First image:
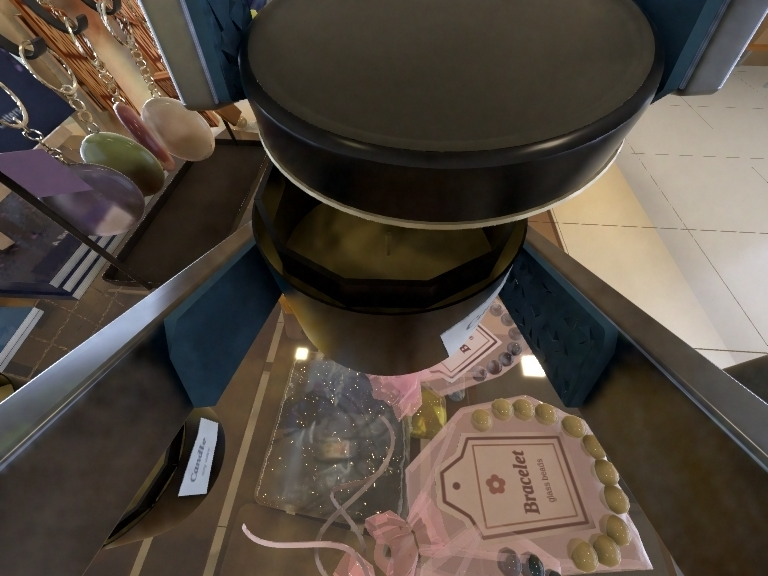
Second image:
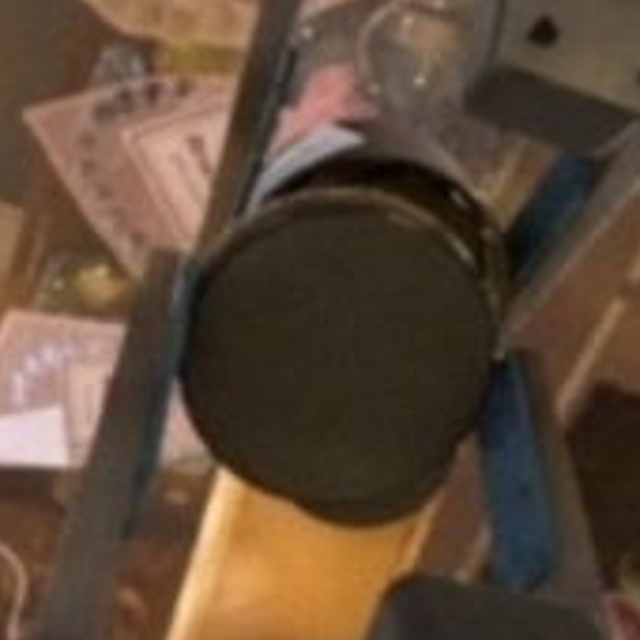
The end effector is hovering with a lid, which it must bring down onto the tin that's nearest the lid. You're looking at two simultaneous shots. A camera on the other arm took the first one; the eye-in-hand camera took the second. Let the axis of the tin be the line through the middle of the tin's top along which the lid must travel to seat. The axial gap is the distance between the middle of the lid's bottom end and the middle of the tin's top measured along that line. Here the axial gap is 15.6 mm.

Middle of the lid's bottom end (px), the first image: (433, 88)
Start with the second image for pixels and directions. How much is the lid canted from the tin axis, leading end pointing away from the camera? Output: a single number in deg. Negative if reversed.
5
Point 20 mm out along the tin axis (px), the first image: (391, 76)
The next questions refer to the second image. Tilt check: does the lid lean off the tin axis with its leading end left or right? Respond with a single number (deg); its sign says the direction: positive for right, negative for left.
-5
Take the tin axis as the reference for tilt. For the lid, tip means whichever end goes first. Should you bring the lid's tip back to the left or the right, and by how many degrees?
The right, 5°
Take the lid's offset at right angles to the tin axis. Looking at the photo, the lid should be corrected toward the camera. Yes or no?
Yes
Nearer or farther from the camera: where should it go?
nearer
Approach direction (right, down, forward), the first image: [0.00, 0.54, 0.84]
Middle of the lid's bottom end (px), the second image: (335, 348)
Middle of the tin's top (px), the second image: (375, 302)
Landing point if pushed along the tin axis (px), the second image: (332, 317)
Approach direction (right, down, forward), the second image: [-0.07, -0.45, 0.89]
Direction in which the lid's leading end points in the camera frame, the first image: [0.04, 0.44, 0.90]
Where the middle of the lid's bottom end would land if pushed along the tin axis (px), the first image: (423, 162)
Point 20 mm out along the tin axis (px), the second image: (384, 341)
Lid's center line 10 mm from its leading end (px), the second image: (342, 366)
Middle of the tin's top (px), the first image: (389, 179)
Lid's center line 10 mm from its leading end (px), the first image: (440, 23)
